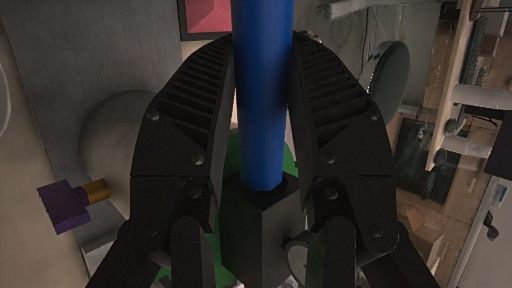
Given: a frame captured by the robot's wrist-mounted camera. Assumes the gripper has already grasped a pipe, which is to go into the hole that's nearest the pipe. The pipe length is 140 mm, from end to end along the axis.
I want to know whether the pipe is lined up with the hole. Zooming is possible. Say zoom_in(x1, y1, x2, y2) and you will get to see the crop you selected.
zoom_in(140, 30, 380, 270)
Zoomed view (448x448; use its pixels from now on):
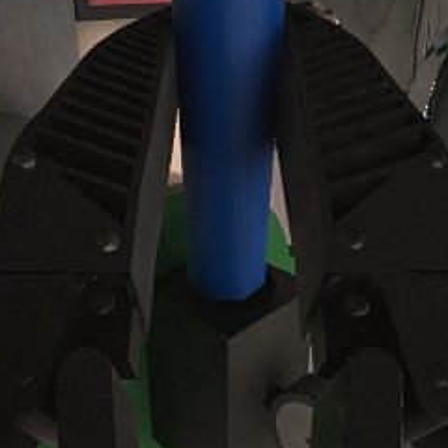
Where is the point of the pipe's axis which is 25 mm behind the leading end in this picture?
(226, 209)
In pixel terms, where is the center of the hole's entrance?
(228, 284)
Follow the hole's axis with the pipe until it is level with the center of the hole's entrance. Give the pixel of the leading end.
(226, 289)
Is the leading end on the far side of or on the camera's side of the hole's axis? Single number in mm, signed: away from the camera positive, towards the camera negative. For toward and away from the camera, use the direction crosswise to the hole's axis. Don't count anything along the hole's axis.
-3
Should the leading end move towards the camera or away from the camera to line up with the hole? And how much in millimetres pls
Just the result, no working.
3 mm away
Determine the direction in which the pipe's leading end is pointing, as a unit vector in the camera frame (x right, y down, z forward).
[0.01, 0.77, 0.63]
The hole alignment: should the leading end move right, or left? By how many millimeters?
0 mm
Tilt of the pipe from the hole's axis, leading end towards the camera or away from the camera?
away
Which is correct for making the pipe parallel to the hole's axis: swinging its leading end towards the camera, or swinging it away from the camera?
towards
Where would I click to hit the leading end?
(226, 274)
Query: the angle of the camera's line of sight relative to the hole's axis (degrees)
58
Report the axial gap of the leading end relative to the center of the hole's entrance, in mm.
5
